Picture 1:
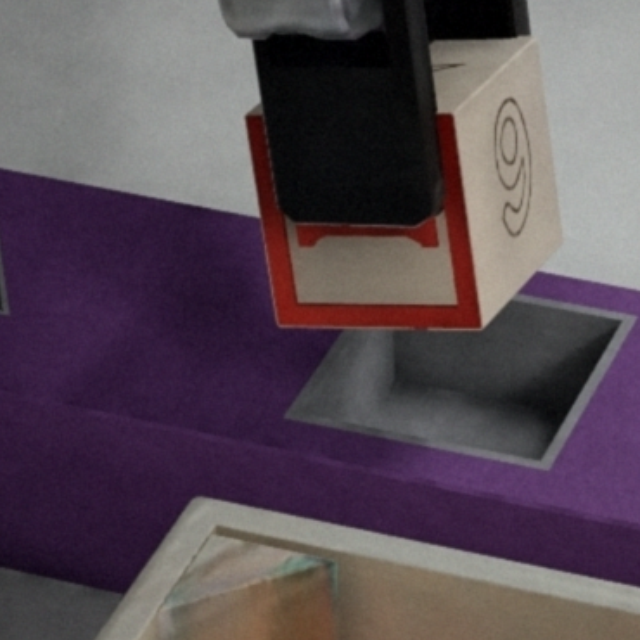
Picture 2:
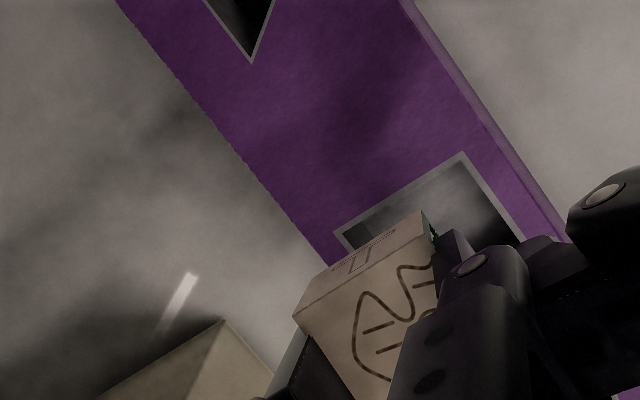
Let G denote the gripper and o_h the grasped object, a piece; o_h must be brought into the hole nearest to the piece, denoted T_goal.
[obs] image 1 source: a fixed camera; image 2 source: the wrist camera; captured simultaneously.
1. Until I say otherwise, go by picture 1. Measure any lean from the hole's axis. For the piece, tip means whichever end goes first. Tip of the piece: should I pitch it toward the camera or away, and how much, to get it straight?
Away, 12°
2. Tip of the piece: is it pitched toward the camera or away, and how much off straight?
Toward, 12°
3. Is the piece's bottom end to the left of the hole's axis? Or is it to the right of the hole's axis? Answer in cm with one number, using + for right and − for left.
-0.5
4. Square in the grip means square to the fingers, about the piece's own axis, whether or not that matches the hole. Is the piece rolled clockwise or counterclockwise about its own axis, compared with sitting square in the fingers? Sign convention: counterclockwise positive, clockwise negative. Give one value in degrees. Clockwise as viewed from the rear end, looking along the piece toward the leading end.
-1
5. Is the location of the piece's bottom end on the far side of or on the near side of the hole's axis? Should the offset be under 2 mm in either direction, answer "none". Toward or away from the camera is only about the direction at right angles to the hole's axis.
Near side
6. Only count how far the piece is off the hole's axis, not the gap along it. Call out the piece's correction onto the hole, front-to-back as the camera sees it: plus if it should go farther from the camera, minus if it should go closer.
+7 mm
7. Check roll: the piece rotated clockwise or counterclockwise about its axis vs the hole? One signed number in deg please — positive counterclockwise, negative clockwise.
-1
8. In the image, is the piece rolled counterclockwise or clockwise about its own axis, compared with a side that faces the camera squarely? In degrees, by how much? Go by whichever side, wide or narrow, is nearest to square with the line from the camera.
25° clockwise
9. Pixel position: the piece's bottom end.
[422, 285]
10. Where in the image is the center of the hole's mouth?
[463, 366]
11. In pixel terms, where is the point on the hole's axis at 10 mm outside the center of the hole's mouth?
[463, 304]
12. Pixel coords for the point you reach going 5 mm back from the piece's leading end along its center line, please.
[417, 249]
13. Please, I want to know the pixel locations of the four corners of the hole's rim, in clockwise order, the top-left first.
[392, 276], [622, 320], [540, 462], [299, 412]
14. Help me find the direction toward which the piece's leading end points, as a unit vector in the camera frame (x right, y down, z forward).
[0.13, 0.92, 0.36]
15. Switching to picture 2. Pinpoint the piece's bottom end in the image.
[400, 295]
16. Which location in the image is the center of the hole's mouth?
[438, 249]
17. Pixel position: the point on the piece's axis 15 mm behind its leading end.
[399, 315]
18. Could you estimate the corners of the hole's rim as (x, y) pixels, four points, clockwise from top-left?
[341, 233], [461, 158], [537, 266], [417, 330]
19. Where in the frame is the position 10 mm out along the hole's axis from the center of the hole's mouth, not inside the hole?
[438, 268]
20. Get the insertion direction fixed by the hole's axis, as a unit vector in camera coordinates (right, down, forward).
[0.15, -0.39, 0.91]
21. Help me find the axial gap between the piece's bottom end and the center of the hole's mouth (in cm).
1.8
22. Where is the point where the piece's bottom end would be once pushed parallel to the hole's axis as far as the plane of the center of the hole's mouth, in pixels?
[403, 258]
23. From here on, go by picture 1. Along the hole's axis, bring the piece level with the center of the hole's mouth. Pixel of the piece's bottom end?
[424, 396]
